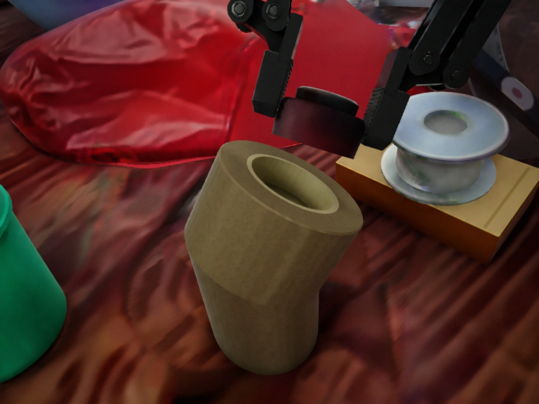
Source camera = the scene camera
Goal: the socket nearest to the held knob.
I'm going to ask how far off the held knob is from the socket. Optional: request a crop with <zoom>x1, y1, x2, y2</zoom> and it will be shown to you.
<zoom>230, 80, 400, 250</zoom>
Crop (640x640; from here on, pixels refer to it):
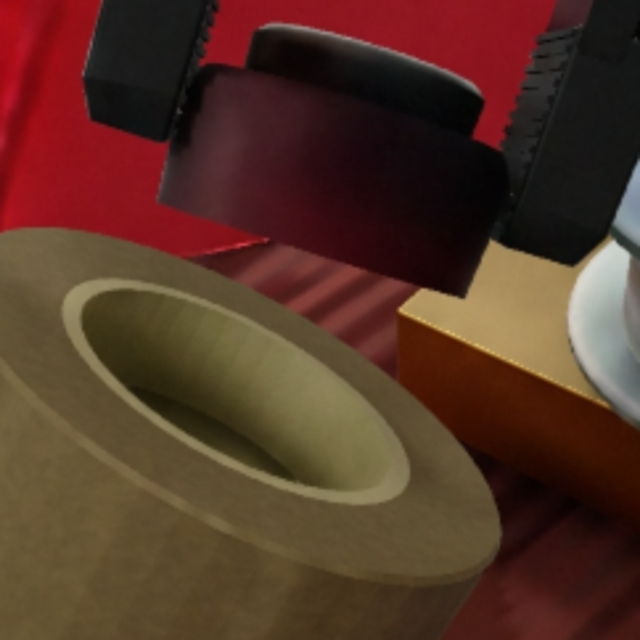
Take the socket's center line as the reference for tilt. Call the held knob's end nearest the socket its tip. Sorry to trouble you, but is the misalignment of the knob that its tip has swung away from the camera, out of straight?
No
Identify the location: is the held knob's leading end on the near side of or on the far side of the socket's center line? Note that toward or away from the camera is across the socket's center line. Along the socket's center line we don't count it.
far side
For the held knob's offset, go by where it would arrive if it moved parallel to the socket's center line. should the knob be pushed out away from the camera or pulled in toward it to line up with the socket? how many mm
pulled in toward the camera, 5 mm
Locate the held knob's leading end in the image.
(309, 250)
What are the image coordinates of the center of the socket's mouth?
(239, 384)
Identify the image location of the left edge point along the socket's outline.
(86, 300)
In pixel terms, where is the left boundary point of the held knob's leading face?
(155, 202)
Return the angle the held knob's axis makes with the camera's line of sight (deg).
89.2 degrees
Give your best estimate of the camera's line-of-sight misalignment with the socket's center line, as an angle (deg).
69.1 degrees
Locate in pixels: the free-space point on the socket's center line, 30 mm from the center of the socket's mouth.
(407, 82)
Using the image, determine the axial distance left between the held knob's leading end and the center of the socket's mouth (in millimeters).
13 mm
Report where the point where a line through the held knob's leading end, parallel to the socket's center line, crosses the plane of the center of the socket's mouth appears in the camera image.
(244, 366)
